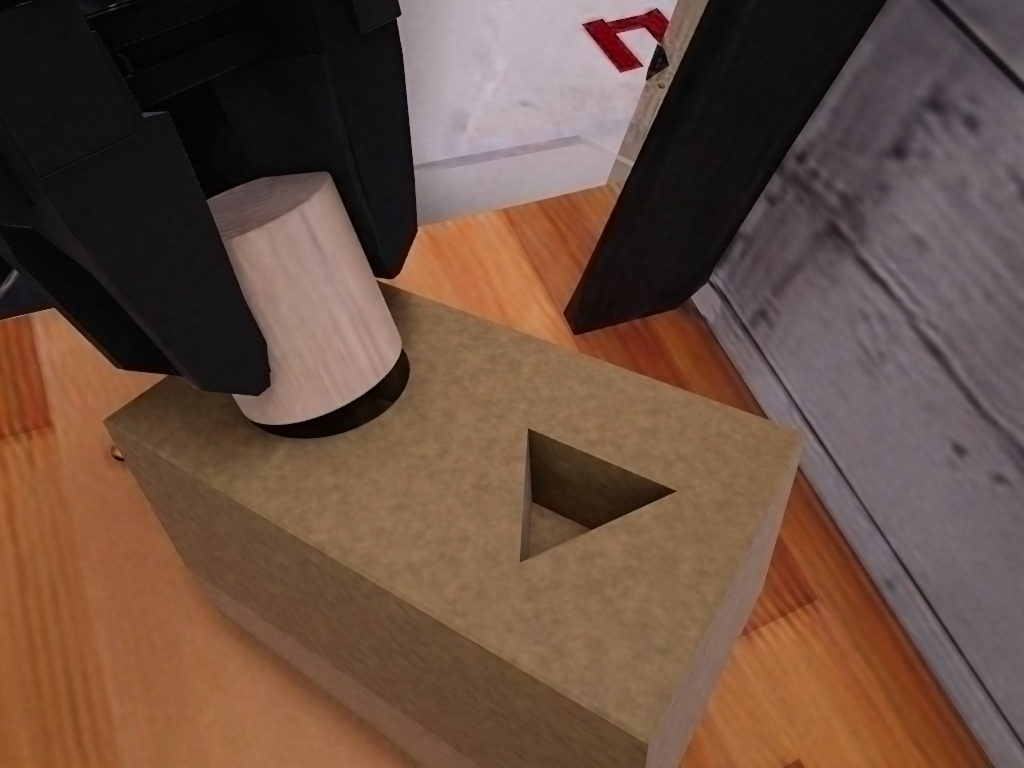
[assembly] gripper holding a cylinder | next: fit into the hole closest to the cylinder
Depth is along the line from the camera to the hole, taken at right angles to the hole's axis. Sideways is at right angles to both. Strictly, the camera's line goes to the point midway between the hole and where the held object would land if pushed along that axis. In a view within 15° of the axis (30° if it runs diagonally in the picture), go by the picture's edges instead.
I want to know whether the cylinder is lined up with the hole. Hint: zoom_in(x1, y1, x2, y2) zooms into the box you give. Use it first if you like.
zoom_in(90, 100, 520, 530)
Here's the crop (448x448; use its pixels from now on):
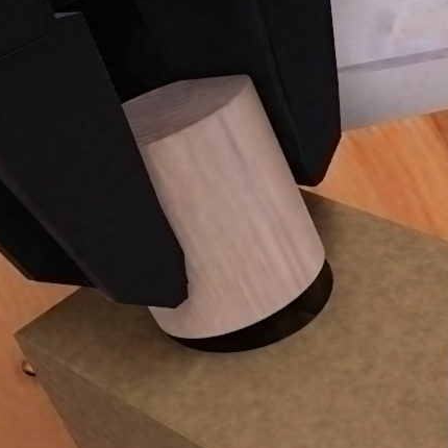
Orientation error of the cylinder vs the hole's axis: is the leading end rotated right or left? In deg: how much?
Right, 10°
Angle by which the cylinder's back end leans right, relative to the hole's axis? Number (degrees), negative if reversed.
-10
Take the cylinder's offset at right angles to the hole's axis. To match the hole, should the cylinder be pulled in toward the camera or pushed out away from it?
Pushed out
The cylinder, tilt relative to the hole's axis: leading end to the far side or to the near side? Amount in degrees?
Near side, 12°
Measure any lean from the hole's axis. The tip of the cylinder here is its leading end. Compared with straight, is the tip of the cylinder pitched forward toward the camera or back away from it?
The tip is pitched forward toward the camera.
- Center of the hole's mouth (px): [245, 289]
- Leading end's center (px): [242, 283]
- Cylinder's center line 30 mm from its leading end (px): [155, 112]
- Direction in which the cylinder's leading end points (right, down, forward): [0.28, 0.80, 0.53]
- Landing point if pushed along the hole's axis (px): [247, 300]
